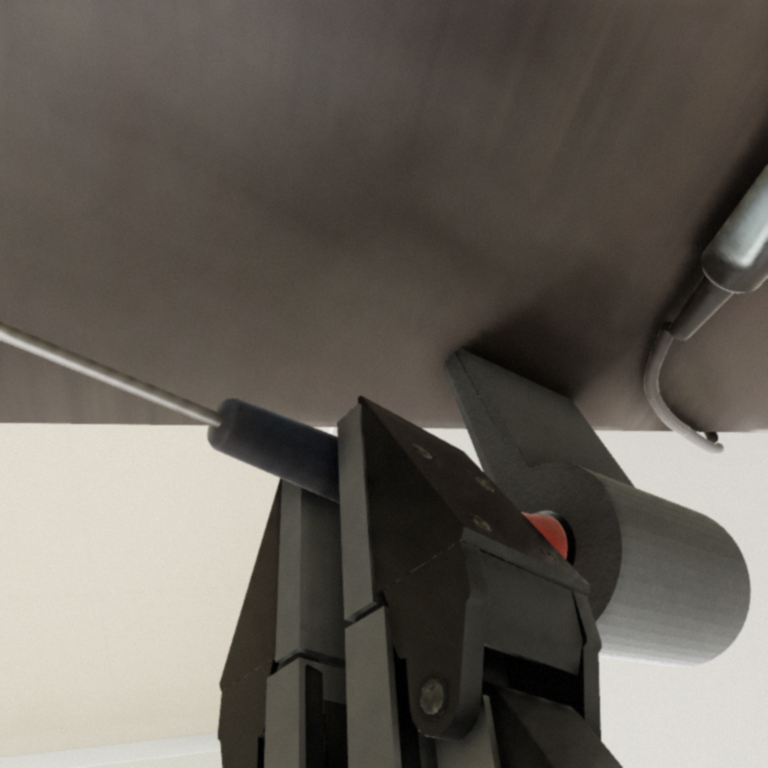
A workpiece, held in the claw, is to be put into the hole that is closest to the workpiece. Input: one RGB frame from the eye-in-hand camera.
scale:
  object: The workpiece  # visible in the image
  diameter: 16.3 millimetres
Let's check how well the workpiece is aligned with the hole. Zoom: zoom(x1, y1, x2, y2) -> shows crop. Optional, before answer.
zoom(450, 420, 660, 630)
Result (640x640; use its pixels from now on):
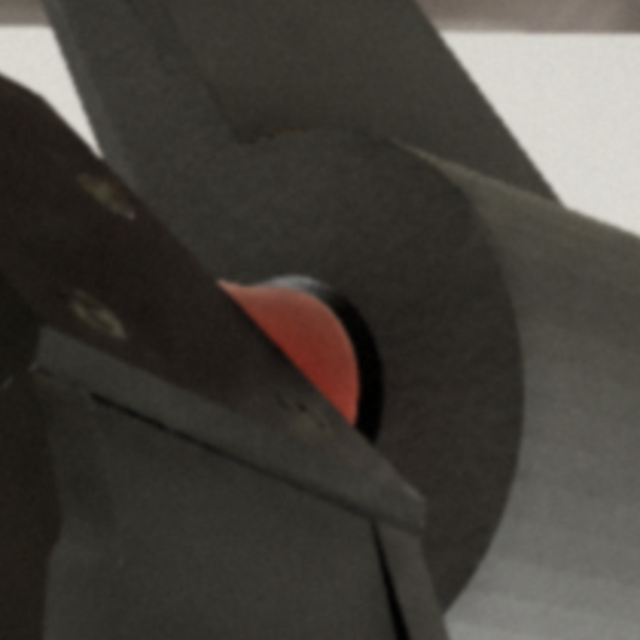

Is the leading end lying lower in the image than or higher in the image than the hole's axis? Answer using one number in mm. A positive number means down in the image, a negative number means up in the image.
0.5

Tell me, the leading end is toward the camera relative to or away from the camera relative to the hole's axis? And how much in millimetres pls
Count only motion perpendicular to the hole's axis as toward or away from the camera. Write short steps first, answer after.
Leading end at [269, 401], hole at [282, 397]
Gap along the axis ≈ 7.8 mm
Pushed straight in, it lands at [338, 418]
Its miss has a component of 59.0 px toward the camera
Scale that way ≈ 10.69 px/mm
Offset = 59.0 / 10.69 = 5.5 mm
Answer: Toward, 5.5 mm
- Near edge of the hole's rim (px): [381, 423]
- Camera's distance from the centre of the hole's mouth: 16.6 cm
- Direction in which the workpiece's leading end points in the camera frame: [0.75, 0.39, 0.54]
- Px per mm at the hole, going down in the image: 13.3
